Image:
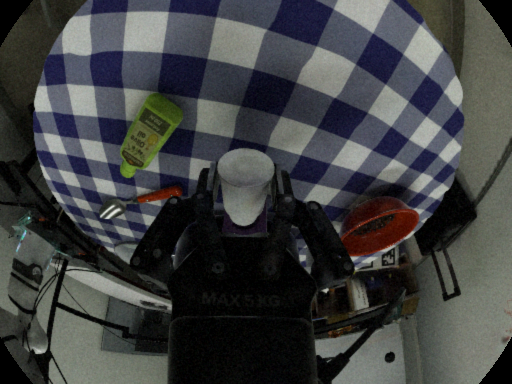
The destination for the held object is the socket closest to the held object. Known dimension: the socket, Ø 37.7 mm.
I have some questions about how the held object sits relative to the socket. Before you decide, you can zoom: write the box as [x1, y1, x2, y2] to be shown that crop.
[160, 170, 310, 320]
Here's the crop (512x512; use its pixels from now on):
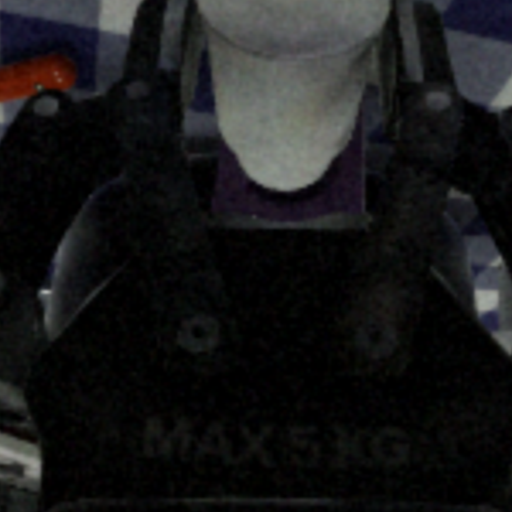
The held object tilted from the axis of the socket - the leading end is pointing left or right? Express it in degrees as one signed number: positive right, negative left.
-9
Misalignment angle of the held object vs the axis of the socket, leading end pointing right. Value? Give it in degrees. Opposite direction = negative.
-9
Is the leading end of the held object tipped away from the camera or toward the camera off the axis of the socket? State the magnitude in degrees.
away, 2°
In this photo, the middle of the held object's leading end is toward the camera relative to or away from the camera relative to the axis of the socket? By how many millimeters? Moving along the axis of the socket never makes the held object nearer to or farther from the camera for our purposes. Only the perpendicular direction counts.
toward, 21.7 mm
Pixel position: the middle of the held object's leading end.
(284, 153)
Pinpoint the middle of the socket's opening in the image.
(290, 160)
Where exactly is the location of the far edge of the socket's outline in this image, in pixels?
(281, 121)
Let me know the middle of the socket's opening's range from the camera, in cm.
25.8 cm
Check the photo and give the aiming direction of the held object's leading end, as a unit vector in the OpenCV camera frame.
[-0.08, 0.65, 0.76]
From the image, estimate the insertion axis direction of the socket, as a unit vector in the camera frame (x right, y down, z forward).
[0.08, 0.65, 0.76]
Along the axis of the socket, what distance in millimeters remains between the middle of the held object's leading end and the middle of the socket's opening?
36.5 mm
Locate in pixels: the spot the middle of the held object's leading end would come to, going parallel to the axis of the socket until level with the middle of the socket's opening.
(297, 210)
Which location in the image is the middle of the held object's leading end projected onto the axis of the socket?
(276, 100)
